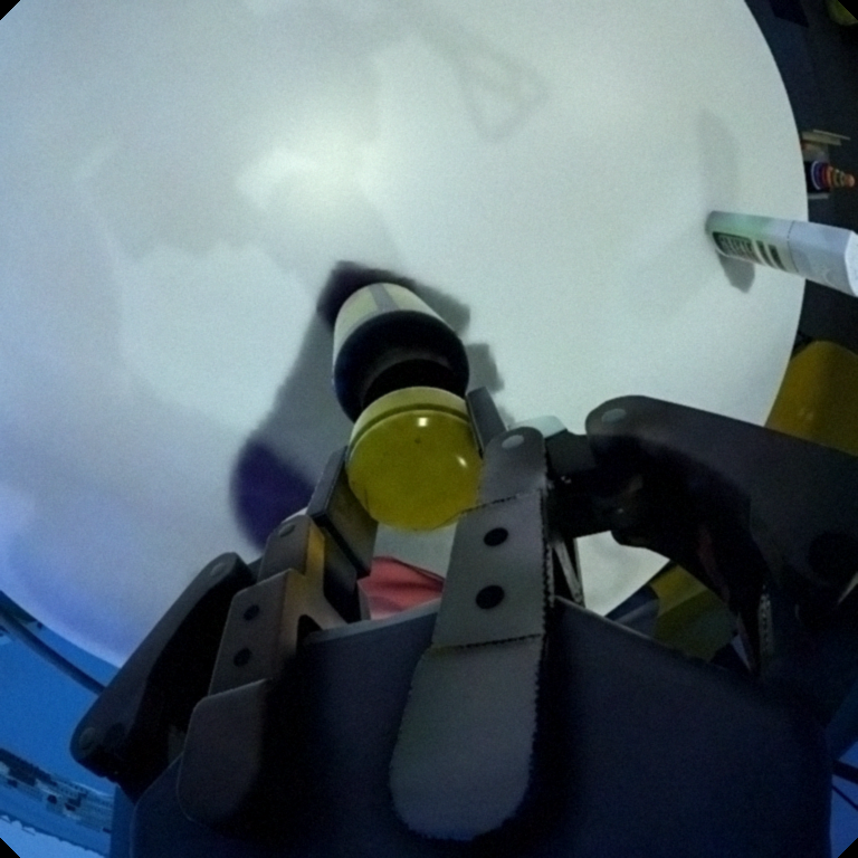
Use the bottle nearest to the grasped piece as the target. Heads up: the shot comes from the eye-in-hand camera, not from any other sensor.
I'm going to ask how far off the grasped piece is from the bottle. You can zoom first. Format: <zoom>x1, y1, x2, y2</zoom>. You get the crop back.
<zoom>350, 290, 580, 520</zoom>
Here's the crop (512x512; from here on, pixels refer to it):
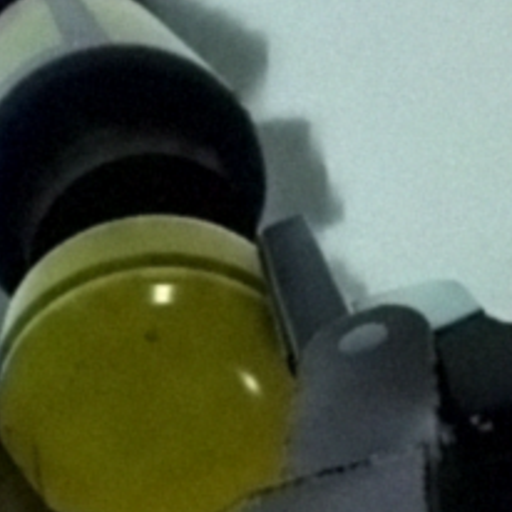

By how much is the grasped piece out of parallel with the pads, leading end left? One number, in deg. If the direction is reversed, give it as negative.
0

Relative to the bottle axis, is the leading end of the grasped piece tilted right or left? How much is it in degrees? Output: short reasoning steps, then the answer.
Leading end at (154, 354)
10 mm back along its center line: (158, 400)
If it were straight, that would be at (168, 396)
The difference has a component of 11.0 px left
At about 8.21 px/mm, that's 11.0 / 8.21 = 1.3 mm
Its rear end leans asin(1.3 / 10) = 7° that way, so its leading end points right
=> right, 7 degrees

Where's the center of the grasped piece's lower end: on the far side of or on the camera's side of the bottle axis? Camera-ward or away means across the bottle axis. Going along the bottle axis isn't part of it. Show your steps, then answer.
Leading end at (154, 354), bottle at (146, 266)
Gap along the axis ≈ 8.2 mm
Pushed straight on, it lands at (143, 324)
Its miss has a component of 54.3 px away from the camera
Scale that way ≈ 6.46 px/mm
Offset = 54.3 / 6.46 = 8.4 mm
=> far side

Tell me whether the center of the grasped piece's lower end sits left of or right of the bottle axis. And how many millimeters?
left, 3.0 mm

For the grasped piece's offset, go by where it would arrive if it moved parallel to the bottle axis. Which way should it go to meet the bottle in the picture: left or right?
Right
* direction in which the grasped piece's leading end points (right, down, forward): [-0.07, -0.51, 0.85]
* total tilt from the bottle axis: 8 degrees
